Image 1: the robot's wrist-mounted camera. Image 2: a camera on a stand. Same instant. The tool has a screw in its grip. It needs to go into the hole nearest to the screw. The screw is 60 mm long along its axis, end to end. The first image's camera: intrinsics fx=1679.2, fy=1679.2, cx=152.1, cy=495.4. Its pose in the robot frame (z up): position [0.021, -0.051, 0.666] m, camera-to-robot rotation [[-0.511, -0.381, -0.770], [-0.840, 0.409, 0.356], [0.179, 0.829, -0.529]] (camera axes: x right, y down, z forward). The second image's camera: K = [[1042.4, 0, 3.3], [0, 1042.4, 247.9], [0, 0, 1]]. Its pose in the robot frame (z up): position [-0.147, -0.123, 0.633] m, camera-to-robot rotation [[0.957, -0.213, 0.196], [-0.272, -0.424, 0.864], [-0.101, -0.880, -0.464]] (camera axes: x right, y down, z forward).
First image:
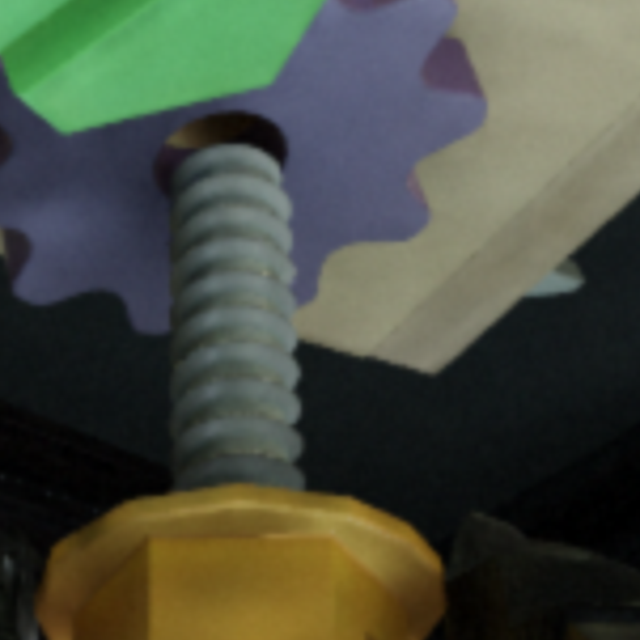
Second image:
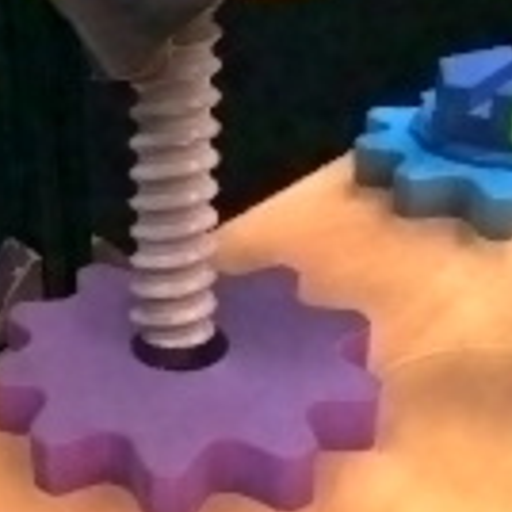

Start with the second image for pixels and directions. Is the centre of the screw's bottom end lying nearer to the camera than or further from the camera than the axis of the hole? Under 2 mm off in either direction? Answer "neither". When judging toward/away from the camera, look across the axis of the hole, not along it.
neither

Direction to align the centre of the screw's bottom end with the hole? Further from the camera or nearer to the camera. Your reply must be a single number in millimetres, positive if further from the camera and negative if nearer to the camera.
0

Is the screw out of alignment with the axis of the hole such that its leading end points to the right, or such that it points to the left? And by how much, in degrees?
2 deg left

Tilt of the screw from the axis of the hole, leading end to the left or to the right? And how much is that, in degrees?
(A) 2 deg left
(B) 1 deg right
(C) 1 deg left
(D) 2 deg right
A

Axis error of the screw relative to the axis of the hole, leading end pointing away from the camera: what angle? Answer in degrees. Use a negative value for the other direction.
-11

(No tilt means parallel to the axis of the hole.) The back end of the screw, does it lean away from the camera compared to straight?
Yes

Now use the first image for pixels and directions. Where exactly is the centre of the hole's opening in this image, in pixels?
(220, 162)

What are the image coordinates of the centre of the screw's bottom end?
(226, 178)

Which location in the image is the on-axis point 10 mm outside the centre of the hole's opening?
(241, 238)

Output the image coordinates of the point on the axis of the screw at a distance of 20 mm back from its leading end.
(229, 338)

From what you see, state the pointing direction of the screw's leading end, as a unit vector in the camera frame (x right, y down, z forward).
[0.01, -0.84, 0.55]

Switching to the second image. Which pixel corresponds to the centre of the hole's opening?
(179, 343)

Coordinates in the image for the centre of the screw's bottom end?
(175, 333)

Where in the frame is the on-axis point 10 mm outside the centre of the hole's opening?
(177, 280)

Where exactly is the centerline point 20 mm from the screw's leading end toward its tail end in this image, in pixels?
(177, 192)

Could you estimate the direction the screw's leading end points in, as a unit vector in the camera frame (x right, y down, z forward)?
[0.04, 0.95, 0.30]

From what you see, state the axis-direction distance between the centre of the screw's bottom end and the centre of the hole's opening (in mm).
2

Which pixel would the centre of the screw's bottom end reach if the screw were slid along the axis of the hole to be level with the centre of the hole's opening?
(175, 344)

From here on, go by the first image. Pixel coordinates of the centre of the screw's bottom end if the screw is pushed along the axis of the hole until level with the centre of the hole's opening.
(222, 165)
